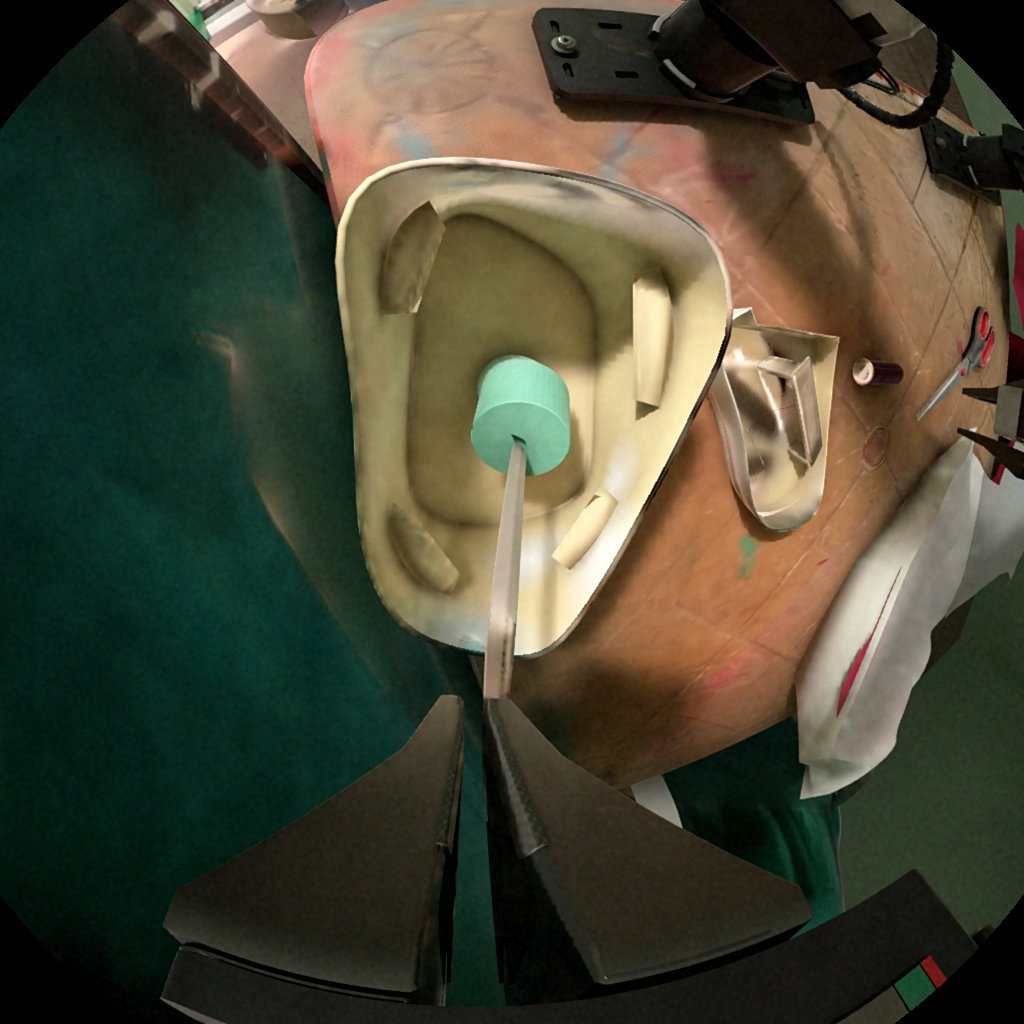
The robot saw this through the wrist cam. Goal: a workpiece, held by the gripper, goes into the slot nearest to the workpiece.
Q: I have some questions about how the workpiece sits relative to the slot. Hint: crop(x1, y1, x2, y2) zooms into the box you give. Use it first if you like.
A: crop(450, 400, 550, 500)
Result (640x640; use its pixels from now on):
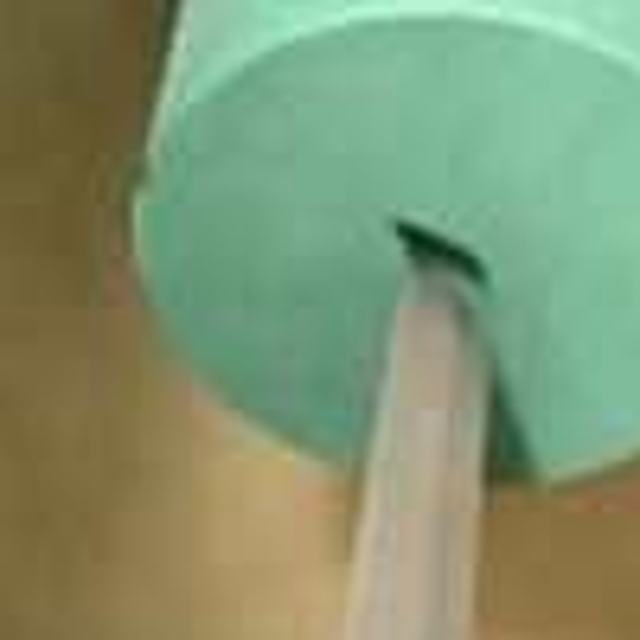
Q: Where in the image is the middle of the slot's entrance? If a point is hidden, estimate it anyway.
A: (450, 268)
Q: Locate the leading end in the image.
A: (448, 299)
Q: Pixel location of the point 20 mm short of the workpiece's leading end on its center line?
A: (435, 451)
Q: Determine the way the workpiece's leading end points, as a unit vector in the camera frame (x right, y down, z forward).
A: [0.06, -0.62, 0.78]
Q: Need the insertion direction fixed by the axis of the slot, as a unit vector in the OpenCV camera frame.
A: [0.08, -0.76, 0.64]
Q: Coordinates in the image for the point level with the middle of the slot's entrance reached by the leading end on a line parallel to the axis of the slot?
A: (449, 288)
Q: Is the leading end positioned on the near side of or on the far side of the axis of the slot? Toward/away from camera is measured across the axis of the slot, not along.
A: far side
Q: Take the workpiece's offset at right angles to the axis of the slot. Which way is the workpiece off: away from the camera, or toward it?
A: away
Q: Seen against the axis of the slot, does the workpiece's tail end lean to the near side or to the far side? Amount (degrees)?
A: 12 degrees to the near side
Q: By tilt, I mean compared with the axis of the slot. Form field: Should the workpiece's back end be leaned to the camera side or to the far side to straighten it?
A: The back end should be leaned 12° to the far side.
